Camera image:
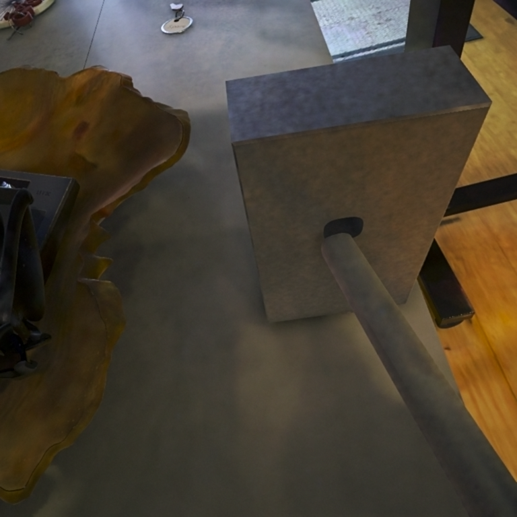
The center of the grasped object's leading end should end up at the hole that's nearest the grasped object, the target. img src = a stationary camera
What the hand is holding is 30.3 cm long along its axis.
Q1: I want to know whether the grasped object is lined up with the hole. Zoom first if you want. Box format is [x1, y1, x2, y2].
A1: [270, 190, 440, 360]
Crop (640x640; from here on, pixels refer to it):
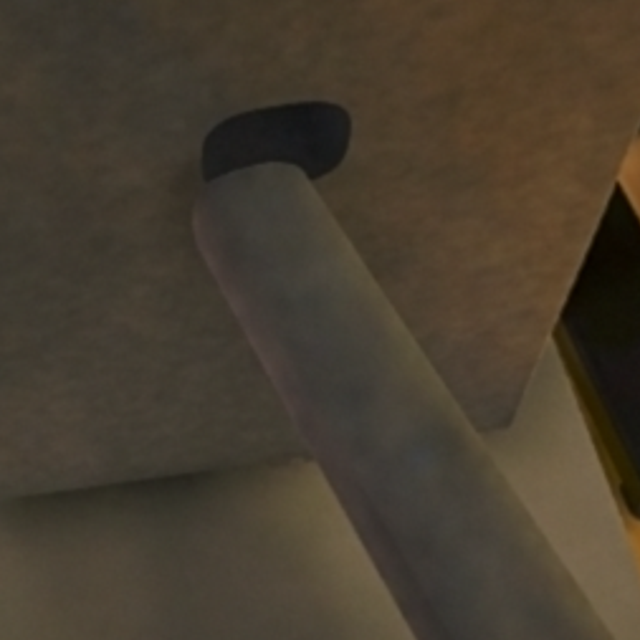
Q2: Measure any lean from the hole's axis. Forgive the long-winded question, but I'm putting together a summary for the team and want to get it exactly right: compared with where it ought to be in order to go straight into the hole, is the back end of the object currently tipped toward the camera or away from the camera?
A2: Toward
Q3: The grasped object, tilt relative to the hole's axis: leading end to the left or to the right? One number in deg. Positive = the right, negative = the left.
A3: -11
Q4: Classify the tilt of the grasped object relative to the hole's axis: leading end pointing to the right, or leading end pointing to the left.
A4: Left
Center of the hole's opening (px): (275, 149)
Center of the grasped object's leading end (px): (246, 202)
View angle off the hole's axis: 54°
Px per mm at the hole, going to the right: 11.3
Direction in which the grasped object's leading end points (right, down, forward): [-0.20, -0.62, 0.76]
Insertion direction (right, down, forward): [-0.10, -0.81, 0.57]
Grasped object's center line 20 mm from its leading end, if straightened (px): (298, 397)
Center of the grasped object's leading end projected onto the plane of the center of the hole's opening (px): (233, 156)
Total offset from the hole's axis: 3.8 mm
